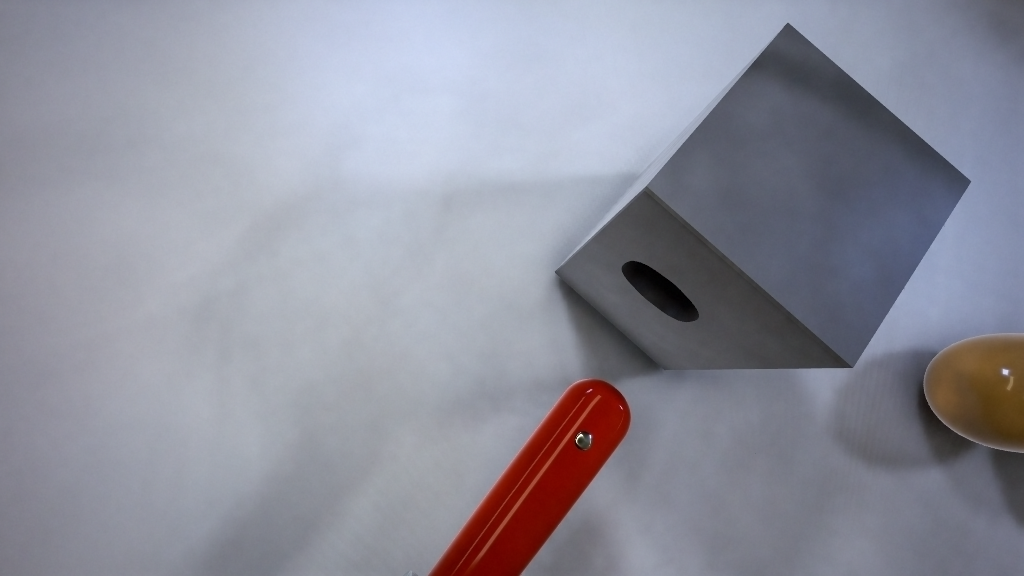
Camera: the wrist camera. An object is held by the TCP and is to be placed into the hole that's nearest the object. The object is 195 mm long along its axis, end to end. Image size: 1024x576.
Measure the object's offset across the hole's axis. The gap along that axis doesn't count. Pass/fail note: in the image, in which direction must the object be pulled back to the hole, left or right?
Left
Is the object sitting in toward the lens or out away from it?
out
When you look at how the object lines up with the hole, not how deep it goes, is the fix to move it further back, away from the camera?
No
